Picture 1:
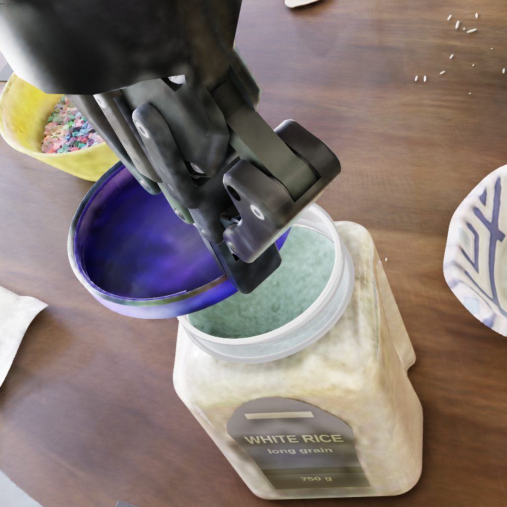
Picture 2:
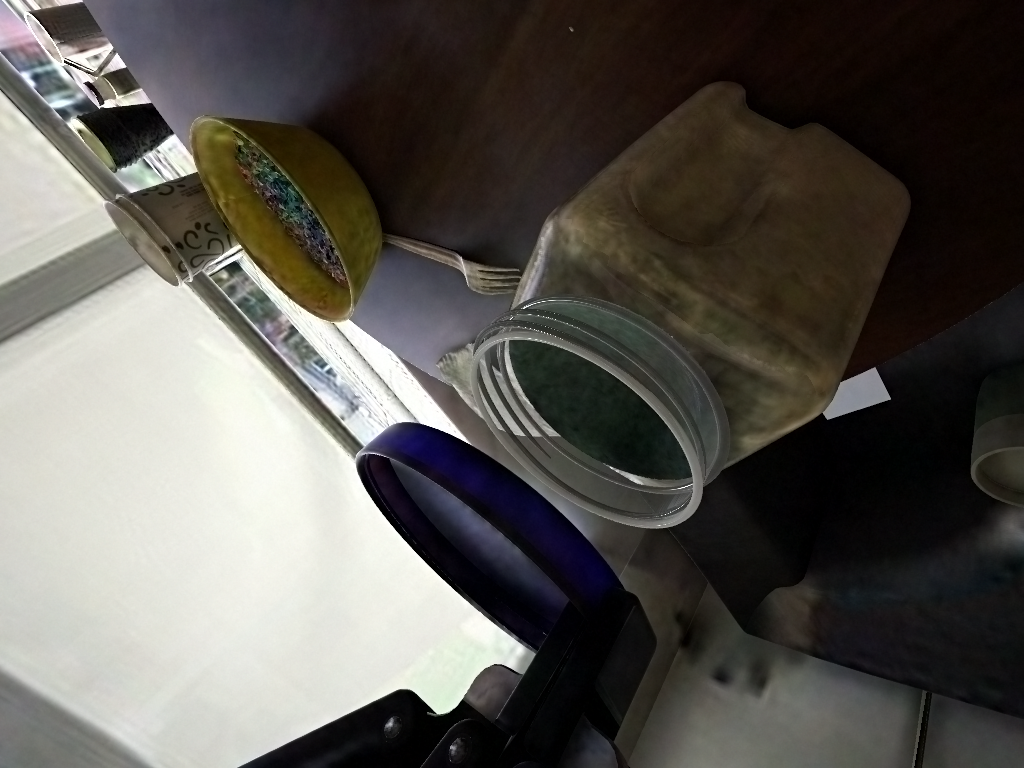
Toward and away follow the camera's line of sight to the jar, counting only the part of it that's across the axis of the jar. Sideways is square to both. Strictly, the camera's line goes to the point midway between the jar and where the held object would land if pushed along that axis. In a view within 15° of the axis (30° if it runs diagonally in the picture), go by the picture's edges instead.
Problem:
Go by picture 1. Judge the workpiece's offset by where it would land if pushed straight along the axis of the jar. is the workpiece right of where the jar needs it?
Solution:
no

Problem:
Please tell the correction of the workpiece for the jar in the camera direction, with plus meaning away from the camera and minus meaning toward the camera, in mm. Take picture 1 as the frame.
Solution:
-8.4 mm

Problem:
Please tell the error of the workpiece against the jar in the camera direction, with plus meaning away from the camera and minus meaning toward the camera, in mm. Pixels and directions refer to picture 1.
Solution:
+8.4 mm
